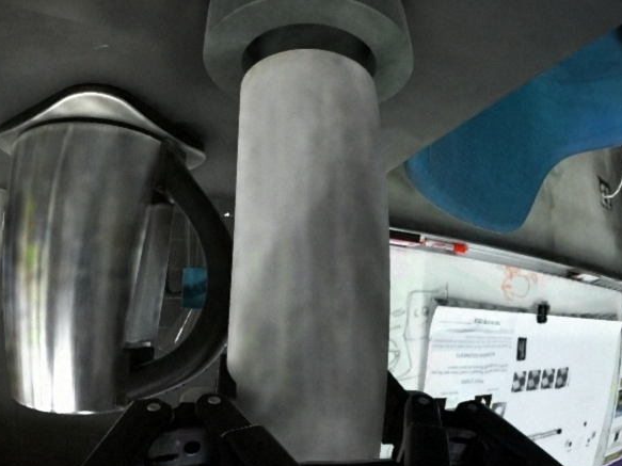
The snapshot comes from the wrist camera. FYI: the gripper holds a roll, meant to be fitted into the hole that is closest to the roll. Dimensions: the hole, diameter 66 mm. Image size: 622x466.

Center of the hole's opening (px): (308, 67)
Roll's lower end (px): (307, 92)
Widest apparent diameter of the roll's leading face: 134 px
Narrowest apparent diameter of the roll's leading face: 79 px
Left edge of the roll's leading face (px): (240, 94)
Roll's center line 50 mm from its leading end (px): (311, 184)
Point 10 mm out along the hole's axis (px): (309, 83)
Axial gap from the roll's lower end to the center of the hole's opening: 0.013 m
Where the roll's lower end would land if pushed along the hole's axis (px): (307, 71)
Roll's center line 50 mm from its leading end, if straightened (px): (307, 187)
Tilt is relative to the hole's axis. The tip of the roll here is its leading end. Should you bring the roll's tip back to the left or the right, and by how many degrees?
The right, 2°
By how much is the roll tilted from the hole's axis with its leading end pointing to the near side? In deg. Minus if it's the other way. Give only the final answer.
-4
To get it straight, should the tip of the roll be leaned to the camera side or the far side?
Lean it 4° to the camera side.
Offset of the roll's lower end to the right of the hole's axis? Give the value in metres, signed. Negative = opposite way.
-0.001
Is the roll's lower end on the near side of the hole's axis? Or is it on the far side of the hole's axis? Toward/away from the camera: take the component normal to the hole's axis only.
Far side
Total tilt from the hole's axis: 5 degrees
